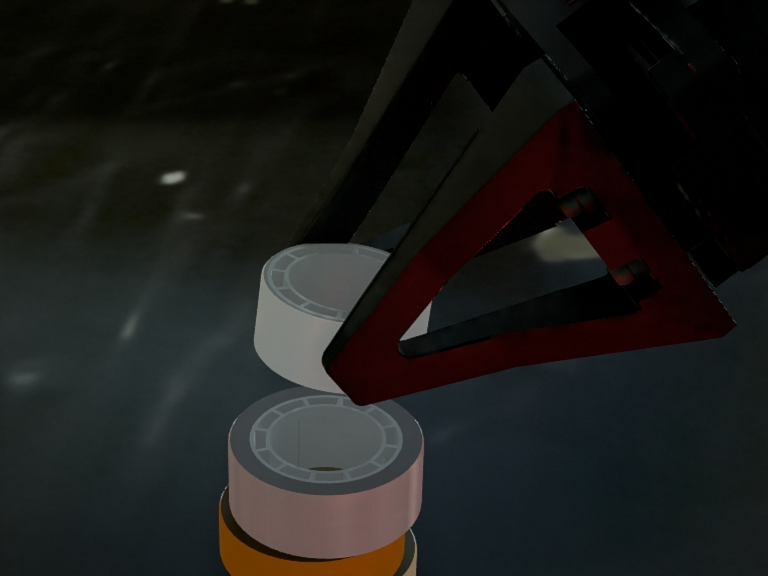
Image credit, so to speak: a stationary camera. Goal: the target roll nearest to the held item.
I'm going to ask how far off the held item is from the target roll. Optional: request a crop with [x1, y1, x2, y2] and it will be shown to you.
[210, 180, 590, 560]
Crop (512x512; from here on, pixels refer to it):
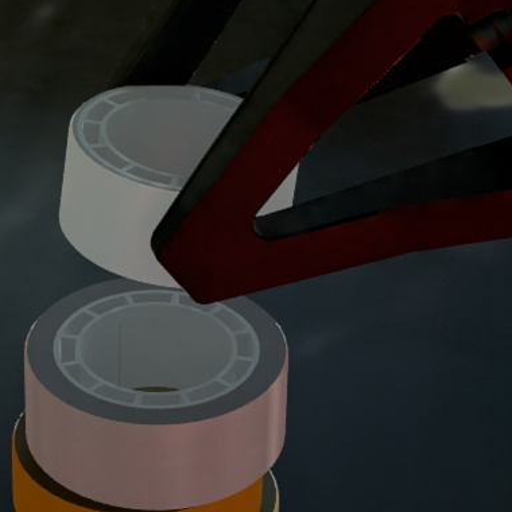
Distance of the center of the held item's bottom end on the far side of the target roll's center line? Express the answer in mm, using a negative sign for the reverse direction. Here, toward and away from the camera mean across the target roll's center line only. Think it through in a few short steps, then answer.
Lower end at (172, 228), target roll at (156, 347)
Gap along the axis ≈ 25.1 mm
Pushed straight on, it lands at (170, 356)
Its miss has a component of 8.8 px towards the camera
Scale that way ≈ 3.47 px/mm
Offset = 8.8 / 3.47 = 2.5 mm
Final answer: -2.5
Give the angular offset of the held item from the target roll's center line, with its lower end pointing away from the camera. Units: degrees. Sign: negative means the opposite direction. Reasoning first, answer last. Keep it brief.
Lower end at (172, 228)
10 mm back along its center line: (179, 175)
If it were straight, that would be at (173, 176)
The difference has a component of 1.3 px away from the camera
At about 3.27 px/mm, that's 1.3 / 3.27 = 0.4 mm
Its top leans asin(0.4 / 10) = 2° that way, so its lower end points towards the camera
Final answer: -2
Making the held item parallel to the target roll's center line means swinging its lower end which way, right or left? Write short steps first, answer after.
Lower end at (172, 228)
10 mm back along its center line: (179, 175)
If it were straight, that would be at (173, 176)
The difference has a component of 6.7 px right
At about 6.27 px/mm, that's 6.7 / 6.27 = 1.1 mm
Its top leans asin(1.1 / 10) = 6° that way, so its lower end points left
Final answer: Right
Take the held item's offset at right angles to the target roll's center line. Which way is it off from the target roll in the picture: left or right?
Right
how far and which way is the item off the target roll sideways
2.4 mm right
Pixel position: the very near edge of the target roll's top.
(155, 427)
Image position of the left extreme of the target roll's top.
(23, 345)
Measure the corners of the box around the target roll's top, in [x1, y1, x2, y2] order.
[24, 274, 288, 426]
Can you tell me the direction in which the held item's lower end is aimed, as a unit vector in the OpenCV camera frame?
[-0.13, 0.87, 0.47]
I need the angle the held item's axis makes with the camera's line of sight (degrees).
60°
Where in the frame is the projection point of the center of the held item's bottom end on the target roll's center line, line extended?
(158, 220)
